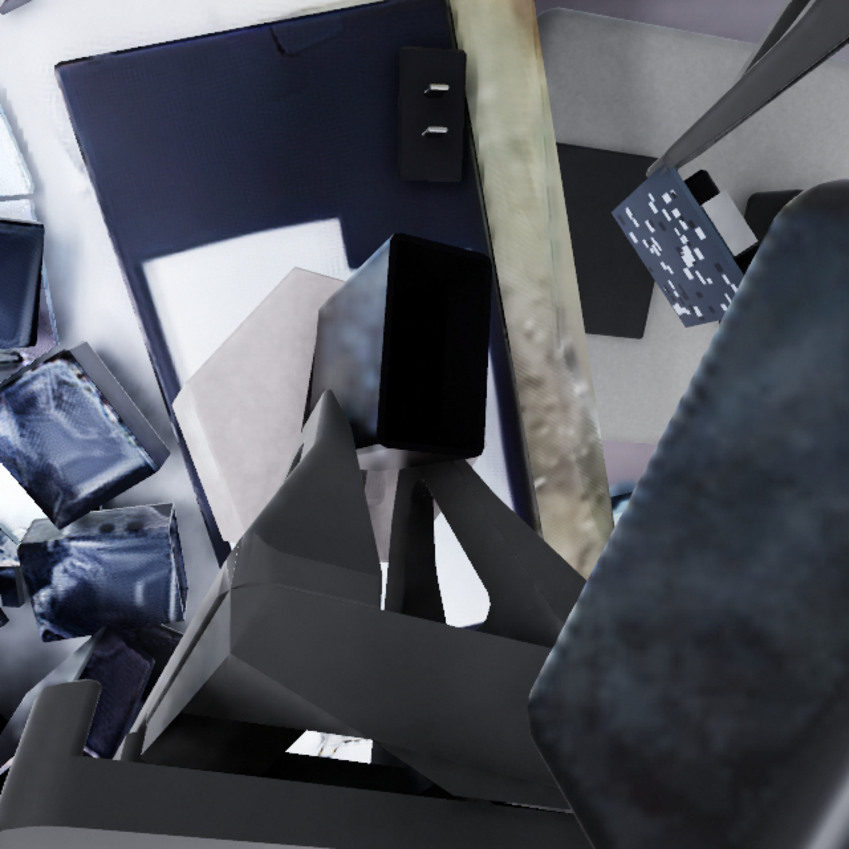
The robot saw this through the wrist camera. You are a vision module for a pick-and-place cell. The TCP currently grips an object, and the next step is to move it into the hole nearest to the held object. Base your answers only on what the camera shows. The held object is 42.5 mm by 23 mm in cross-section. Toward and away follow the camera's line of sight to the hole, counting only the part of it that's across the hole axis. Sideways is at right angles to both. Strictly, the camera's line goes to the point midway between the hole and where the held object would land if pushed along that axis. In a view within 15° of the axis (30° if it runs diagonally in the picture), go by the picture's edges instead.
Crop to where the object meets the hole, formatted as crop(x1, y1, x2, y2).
crop(100, 140, 520, 560)
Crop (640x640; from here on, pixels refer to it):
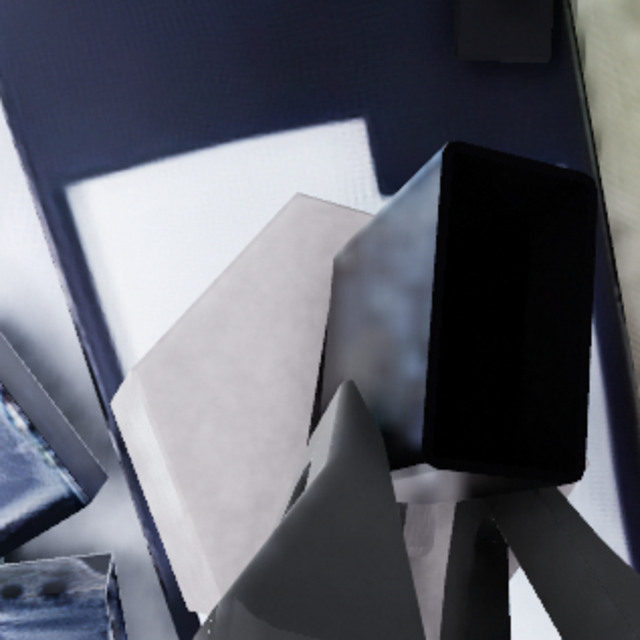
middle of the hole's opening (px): (382, 421)
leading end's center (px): (387, 378)
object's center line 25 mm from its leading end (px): (440, 351)
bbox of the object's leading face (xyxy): [311, 248, 455, 506]
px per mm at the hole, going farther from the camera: 5.4
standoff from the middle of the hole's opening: 1.7 mm
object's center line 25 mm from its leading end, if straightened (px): (440, 351)
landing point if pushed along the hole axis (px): (383, 380)
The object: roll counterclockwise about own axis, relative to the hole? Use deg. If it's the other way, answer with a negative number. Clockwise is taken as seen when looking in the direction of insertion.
4
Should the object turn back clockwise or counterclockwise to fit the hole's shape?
clockwise
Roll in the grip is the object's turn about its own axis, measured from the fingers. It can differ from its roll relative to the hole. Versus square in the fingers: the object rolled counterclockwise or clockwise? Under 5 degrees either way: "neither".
counterclockwise
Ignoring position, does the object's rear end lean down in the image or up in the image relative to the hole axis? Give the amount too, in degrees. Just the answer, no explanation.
0 degrees
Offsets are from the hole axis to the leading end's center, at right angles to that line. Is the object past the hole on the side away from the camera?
Yes
